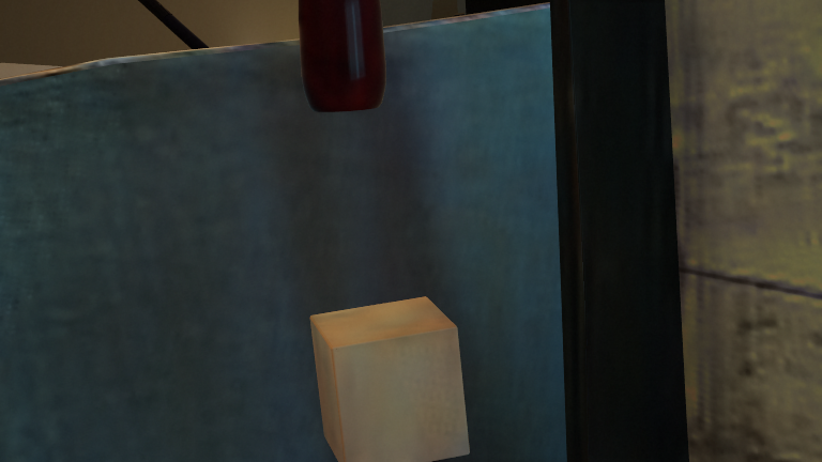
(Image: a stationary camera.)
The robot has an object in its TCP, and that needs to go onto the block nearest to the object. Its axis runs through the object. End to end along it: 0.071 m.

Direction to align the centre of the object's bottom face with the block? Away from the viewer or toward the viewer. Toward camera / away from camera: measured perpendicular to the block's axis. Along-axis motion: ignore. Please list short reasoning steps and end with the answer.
Bottom at (346, 108), block at (381, 320)
Gap along the axis ≈ 48.3 mm
Pushed straight on, it lands at (369, 318)
Its miss has a component of 3.1 px away from the viewer
Scale that way ≈ 1.27 px/mm
Offset = 3.1 / 1.27 = 2.4 mm
=> Toward
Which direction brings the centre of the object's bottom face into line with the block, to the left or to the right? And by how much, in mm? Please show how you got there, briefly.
Bottom at (346, 108), block at (381, 320)
Gap along the axis ≈ 48.3 mm
Pushed straight on, it lands at (369, 318)
Its miss has a component of 11.3 px to the left
Scale that way ≈ 4.43 px/mm
Offset = 11.3 / 4.43 = 2.6 mm
=> Right, 2.6 mm
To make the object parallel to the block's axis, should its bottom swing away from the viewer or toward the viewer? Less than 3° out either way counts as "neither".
Away
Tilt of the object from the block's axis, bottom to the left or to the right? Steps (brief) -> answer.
Bottom at (346, 108)
20 mm back along its center line: (340, 17)
If it were straight, that would be at (336, 17)
The difference has a component of 4.1 px to the right
At about 4.61 px/mm, that's 4.1 / 4.61 = 0.9 mm
Its tail end leans asin(0.9 / 20) = 3° that way, so its bottom points to the left
=> Left
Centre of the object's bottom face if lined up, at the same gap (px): (358, 109)
